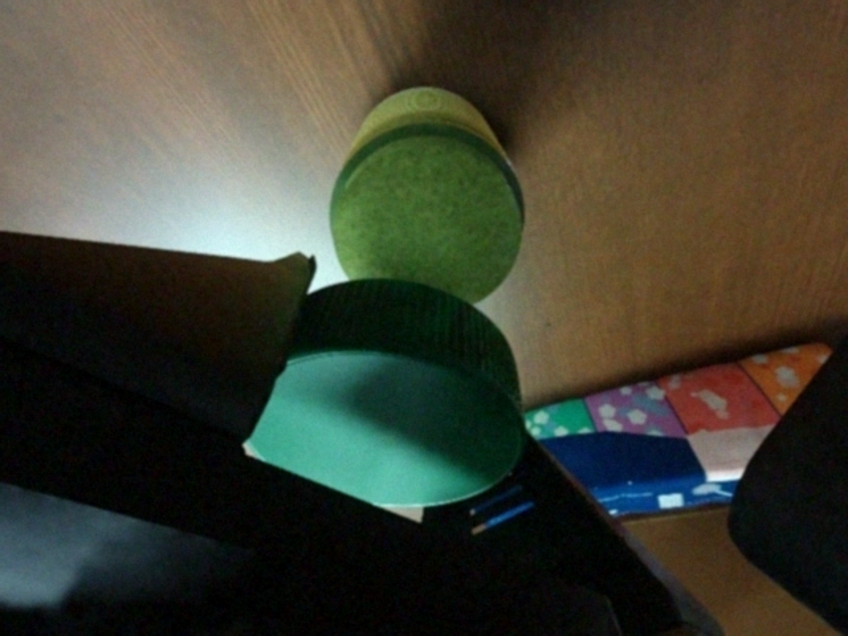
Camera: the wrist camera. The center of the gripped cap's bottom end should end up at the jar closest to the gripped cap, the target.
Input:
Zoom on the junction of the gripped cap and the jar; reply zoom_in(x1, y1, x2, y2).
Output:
zoom_in(260, 60, 740, 540)
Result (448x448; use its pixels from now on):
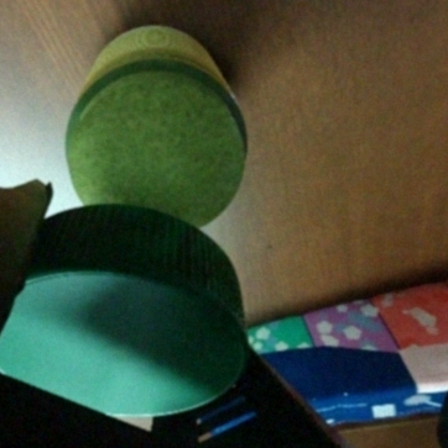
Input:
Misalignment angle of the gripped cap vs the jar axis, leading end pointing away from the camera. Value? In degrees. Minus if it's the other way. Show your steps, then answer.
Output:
If it were straight, the gripped cap would be seen about 52° from end-on
It's seen about 50° from end-on
Its tail end leans 52 - 50 = 2° closer to the camera, so its leading end points farther from the camera
Answer: 2
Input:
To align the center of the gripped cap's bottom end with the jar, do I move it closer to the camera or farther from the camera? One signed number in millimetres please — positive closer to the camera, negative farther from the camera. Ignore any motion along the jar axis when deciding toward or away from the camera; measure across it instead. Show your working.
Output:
Leading end at (123, 298), jar at (157, 174)
Gap along the axis ≈ 36.9 mm
Pushed straight on, it lands at (130, 220)
Its miss has a component of 47.0 px farther from the camera
Scale that way ≈ 2.34 px/mm
Offset = 47.0 / 2.34 = 20.1 mm
Answer: 20.1
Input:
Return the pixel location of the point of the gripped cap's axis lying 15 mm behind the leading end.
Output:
(116, 343)
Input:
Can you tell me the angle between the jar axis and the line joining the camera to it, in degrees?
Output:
30
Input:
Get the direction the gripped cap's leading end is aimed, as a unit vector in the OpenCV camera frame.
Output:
[0.05, -0.64, 0.77]
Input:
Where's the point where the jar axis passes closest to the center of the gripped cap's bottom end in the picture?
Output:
(158, 248)
